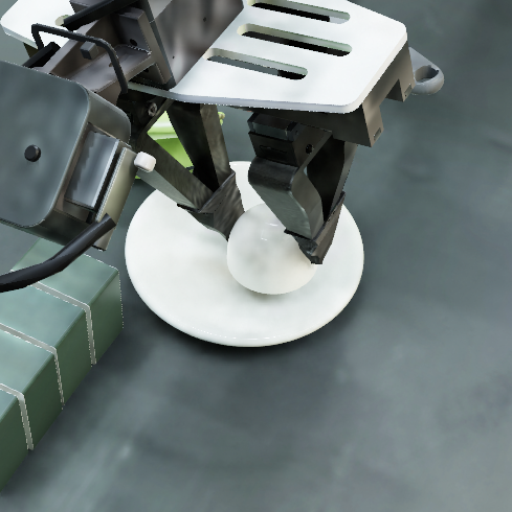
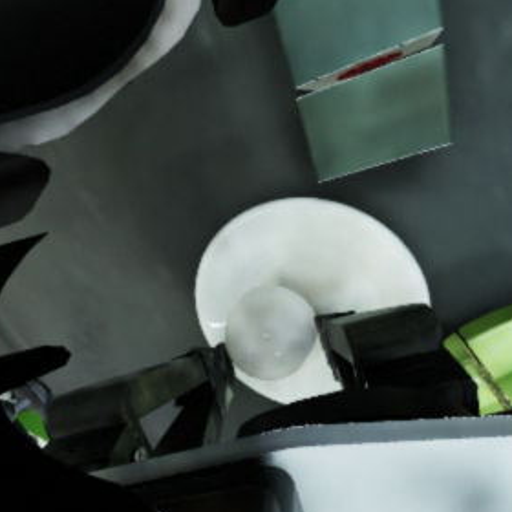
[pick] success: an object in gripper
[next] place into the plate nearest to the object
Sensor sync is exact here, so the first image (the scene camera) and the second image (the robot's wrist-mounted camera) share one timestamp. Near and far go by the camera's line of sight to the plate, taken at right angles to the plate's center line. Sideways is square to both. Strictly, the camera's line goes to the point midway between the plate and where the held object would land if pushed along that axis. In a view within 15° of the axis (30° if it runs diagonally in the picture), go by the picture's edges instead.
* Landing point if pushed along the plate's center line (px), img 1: [272, 262]
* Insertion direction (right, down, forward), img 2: [0.19, -0.51, 0.84]
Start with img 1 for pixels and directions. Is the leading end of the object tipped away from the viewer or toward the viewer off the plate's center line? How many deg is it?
1° toward
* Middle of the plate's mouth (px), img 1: [246, 248]
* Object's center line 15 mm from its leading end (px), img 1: [273, 236]
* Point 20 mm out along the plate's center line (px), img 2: [294, 346]
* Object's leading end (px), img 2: [274, 325]
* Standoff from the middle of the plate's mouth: 1.5 mm
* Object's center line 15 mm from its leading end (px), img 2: [265, 343]
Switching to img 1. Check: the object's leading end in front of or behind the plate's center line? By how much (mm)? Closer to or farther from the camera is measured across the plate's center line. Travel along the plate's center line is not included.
7.2 mm in front
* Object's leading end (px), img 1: [272, 260]
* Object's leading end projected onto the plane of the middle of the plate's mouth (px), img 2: [275, 323]
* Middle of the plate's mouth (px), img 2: [305, 321]
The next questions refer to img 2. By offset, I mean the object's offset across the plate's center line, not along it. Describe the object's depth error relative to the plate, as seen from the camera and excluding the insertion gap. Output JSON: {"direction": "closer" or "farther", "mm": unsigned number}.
{"direction": "farther", "mm": 7.5}
